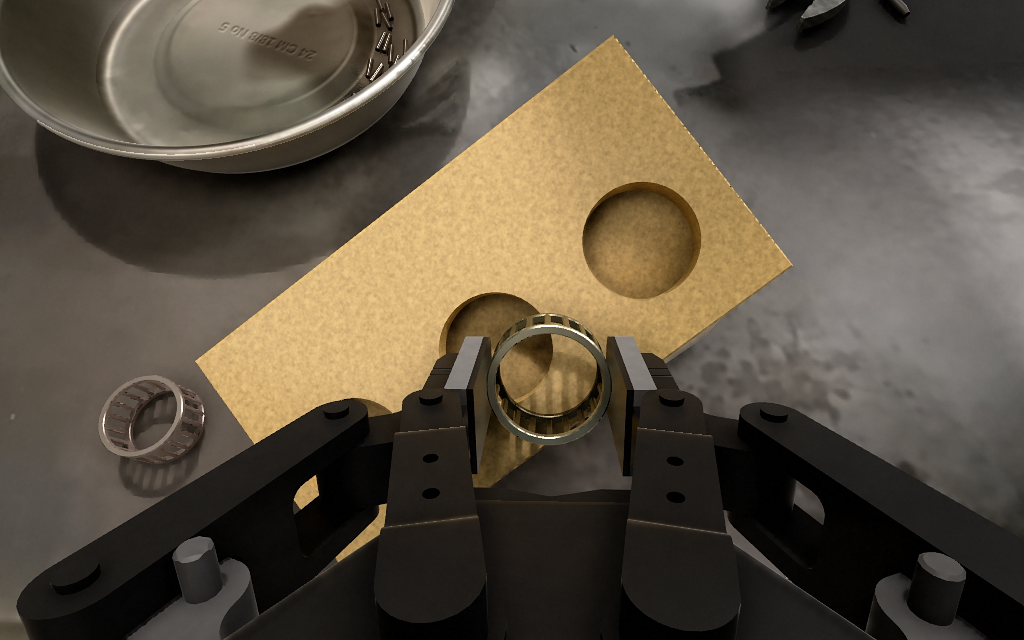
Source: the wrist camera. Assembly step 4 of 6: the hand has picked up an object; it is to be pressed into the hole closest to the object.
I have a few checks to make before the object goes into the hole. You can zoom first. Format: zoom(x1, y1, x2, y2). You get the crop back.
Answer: zoom(320, 130, 660, 470)
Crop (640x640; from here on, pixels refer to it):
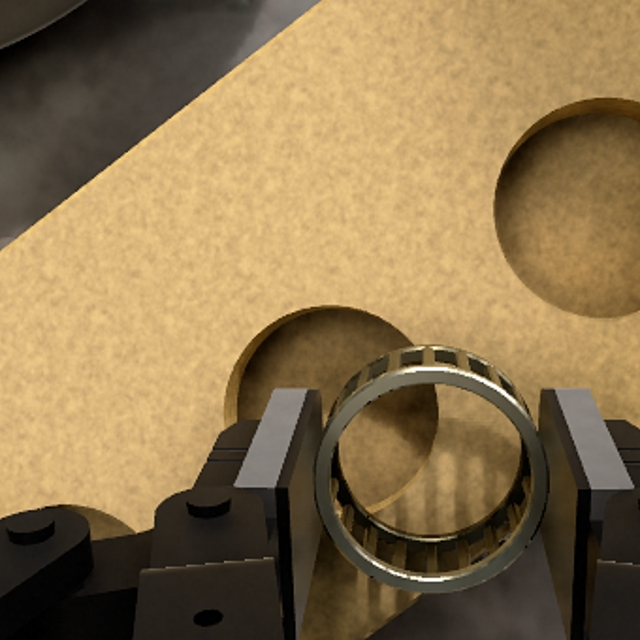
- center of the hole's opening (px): [330, 413]
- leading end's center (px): [429, 448]
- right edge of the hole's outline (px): [438, 413]
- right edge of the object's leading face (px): [536, 448]
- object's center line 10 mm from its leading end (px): [429, 466]
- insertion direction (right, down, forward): [0.08, 0.00, 1.00]
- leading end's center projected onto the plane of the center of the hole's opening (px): [429, 446]
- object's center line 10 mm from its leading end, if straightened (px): [428, 454]
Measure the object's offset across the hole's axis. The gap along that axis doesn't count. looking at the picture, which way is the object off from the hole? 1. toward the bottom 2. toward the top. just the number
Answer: 1
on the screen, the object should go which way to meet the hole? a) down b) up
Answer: b
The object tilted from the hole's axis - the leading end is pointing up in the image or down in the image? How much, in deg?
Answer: 11° up
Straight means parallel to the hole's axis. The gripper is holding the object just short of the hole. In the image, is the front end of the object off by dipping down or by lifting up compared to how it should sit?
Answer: up
